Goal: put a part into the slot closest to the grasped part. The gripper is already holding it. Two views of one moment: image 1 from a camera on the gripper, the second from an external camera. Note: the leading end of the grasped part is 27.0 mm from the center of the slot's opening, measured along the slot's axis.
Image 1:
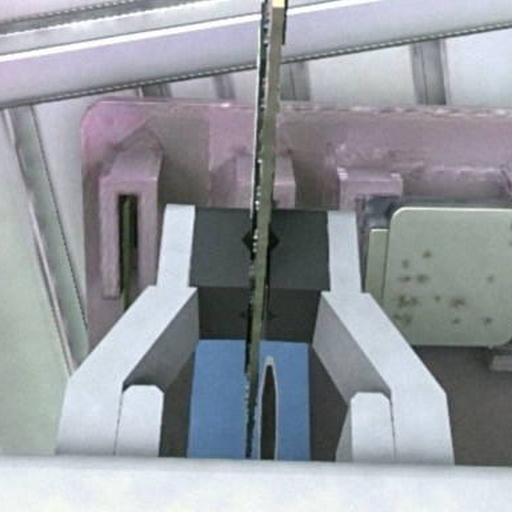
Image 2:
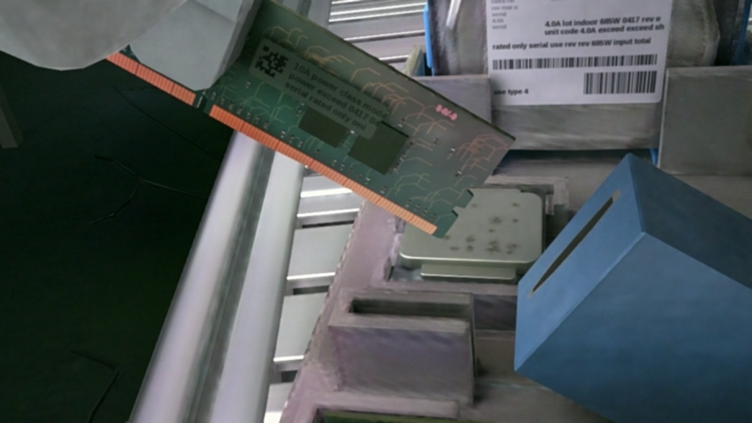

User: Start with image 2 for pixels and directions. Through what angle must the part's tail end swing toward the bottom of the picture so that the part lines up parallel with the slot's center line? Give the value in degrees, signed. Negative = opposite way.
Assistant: 1.2
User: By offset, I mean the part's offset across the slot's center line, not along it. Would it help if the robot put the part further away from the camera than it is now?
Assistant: Yes
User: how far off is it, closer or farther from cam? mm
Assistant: closer, 6.6 mm
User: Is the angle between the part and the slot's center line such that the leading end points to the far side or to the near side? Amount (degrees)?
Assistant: 0.1° to the far side
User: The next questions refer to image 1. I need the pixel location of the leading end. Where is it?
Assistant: [250, 392]
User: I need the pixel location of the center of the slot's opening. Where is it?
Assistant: [268, 421]
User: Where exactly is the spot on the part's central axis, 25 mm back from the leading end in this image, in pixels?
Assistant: [253, 343]
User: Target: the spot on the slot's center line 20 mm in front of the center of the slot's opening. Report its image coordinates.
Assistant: [270, 387]
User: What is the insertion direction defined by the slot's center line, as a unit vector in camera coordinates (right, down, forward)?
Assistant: [-0.04, 0.66, 0.75]
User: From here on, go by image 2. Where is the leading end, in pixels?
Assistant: [476, 191]
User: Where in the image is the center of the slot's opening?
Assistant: [570, 247]
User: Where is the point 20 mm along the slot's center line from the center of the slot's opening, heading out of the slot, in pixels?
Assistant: [495, 207]
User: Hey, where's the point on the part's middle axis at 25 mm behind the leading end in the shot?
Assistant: [376, 135]
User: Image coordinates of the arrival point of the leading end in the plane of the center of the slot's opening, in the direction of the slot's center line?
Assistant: [582, 247]
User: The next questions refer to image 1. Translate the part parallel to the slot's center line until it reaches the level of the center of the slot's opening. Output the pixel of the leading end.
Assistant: [248, 437]
